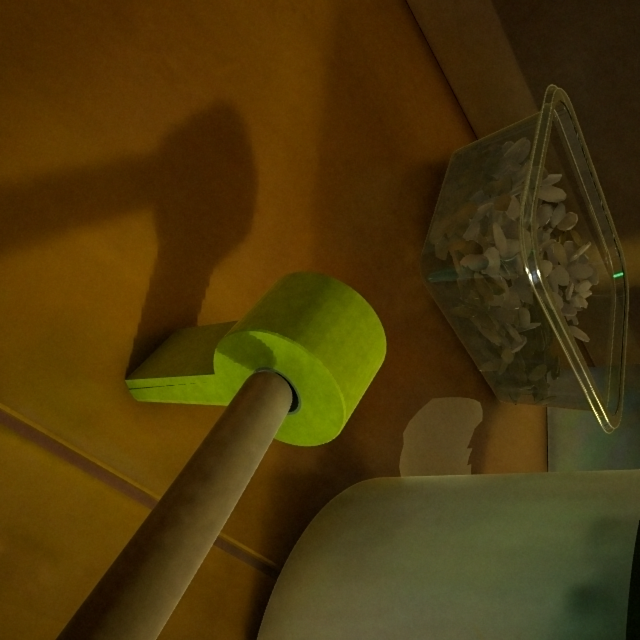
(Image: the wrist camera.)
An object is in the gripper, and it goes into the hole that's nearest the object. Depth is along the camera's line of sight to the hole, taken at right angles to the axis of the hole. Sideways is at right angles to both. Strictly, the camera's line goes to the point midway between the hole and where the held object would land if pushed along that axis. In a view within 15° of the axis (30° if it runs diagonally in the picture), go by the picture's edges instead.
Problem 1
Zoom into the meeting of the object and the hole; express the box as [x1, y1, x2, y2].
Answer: [120, 270, 350, 500]
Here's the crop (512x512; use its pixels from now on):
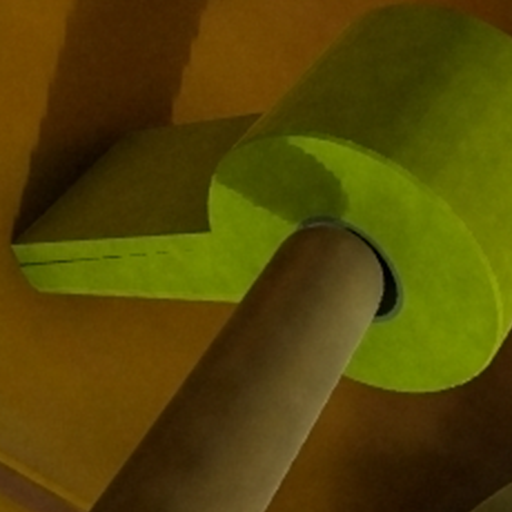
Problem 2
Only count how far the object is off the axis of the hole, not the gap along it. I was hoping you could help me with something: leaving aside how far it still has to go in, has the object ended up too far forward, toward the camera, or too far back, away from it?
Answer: forward
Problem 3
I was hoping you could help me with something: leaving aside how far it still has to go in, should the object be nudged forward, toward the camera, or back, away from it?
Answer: back
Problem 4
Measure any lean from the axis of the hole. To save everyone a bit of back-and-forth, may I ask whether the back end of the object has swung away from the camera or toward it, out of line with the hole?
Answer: Toward
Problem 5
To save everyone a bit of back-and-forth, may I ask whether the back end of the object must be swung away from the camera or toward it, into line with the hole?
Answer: Away
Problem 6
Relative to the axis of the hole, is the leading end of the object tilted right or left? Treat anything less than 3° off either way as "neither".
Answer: Left
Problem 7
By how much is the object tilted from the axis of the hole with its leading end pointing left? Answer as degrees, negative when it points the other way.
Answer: +3.9
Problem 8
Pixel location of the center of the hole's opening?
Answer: (347, 270)
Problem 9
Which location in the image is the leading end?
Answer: (339, 261)
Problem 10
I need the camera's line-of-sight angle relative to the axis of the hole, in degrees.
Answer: 53.0
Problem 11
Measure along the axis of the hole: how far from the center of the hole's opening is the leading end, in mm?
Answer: 6.8 mm
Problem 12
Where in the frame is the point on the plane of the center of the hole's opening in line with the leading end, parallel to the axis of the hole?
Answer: (370, 220)
